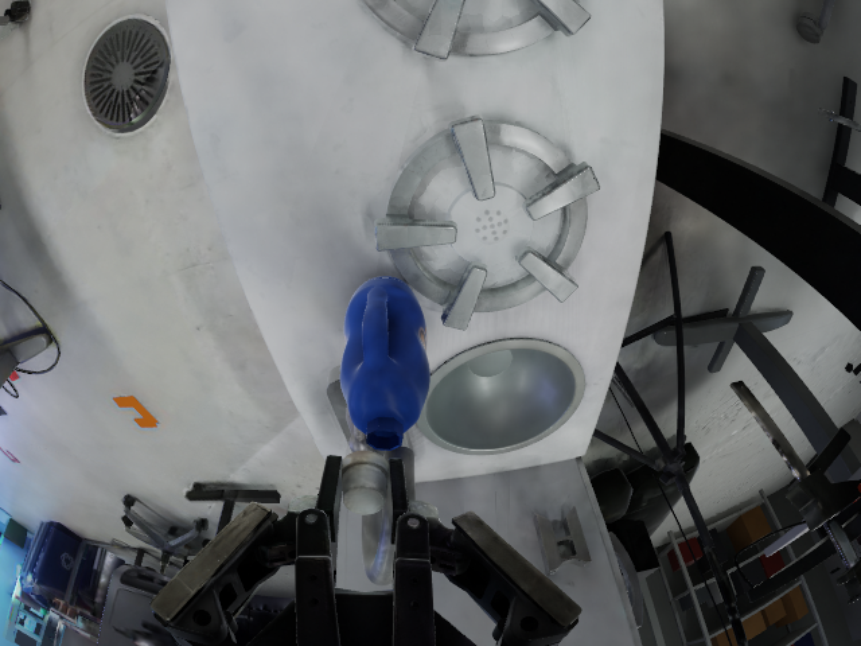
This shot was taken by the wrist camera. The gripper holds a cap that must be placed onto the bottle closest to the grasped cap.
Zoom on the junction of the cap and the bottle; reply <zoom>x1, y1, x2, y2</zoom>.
<zoom>310, 410, 450, 550</zoom>
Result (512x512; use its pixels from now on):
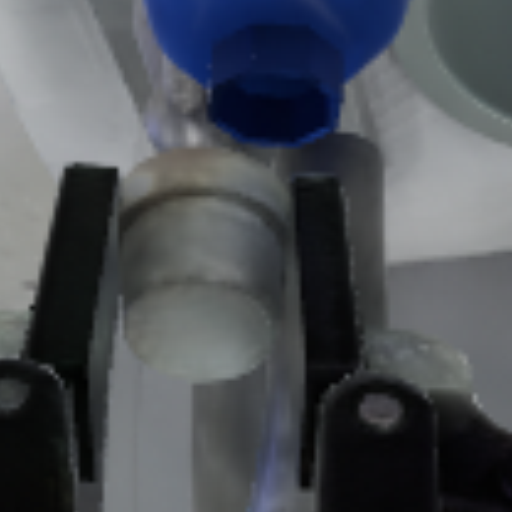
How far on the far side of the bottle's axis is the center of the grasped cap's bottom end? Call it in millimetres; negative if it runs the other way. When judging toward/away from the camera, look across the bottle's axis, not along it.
5
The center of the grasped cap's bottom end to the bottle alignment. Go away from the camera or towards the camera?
towards
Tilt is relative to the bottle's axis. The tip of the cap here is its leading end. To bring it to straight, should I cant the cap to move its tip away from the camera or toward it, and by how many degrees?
Tip toward the camera, 20°
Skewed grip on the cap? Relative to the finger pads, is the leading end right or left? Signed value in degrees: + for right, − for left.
1
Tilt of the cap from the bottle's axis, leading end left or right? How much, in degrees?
0°
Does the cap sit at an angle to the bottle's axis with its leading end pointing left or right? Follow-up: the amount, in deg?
0°
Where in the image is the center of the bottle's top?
(275, 110)
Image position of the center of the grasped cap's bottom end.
(203, 214)
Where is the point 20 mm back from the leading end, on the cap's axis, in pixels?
(198, 313)
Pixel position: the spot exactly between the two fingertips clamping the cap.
(202, 223)
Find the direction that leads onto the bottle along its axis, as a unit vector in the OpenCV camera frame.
[-0.07, -0.60, 0.80]
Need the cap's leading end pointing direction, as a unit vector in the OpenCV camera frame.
[-0.11, -0.30, 0.95]
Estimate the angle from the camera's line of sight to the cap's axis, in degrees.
39°
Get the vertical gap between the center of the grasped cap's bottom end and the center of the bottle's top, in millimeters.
15 mm
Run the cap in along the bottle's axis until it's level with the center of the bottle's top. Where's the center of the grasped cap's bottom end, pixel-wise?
(207, 128)
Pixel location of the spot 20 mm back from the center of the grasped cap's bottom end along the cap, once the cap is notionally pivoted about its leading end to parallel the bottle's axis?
(199, 344)
